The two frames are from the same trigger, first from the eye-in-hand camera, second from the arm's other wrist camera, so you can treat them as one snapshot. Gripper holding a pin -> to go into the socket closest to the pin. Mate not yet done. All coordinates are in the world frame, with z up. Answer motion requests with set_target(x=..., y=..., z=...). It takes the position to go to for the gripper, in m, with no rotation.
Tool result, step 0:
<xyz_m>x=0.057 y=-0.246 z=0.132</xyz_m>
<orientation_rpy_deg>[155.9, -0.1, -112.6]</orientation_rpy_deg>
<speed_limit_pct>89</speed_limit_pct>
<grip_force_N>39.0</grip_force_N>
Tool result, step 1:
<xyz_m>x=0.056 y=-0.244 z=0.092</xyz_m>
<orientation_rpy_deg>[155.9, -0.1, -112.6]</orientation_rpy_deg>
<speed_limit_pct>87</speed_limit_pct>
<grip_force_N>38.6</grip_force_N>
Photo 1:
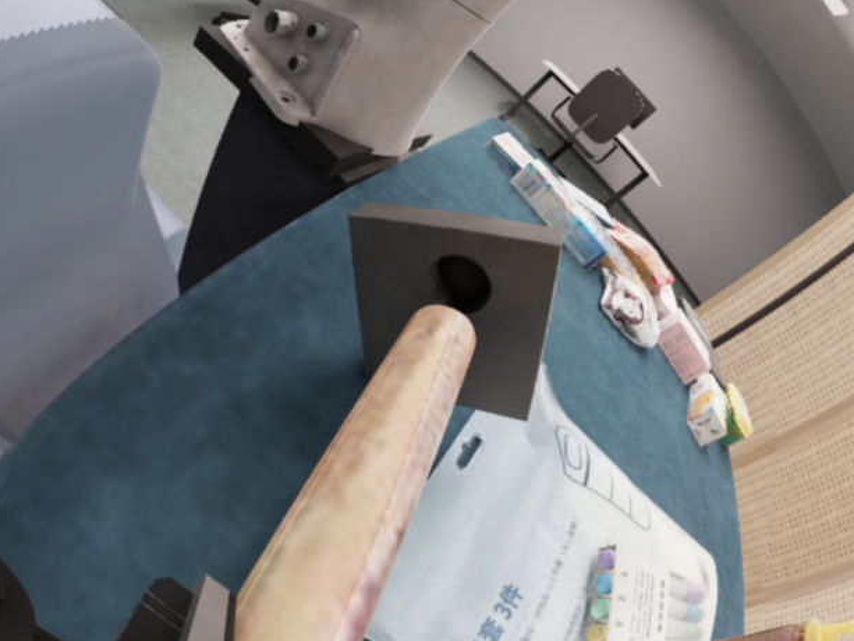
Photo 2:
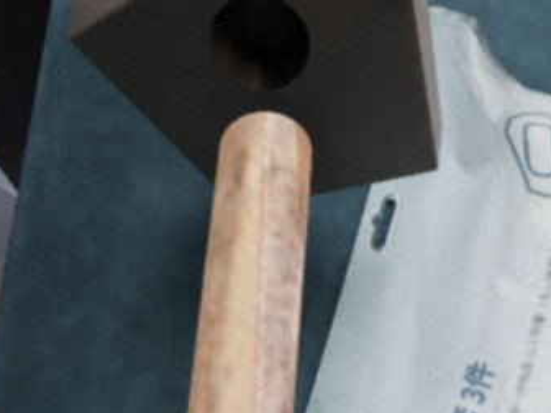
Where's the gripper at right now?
x=0.056 y=-0.244 z=0.092
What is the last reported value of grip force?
38.6 N
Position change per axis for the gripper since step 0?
x=-0.001 y=0.002 z=-0.040
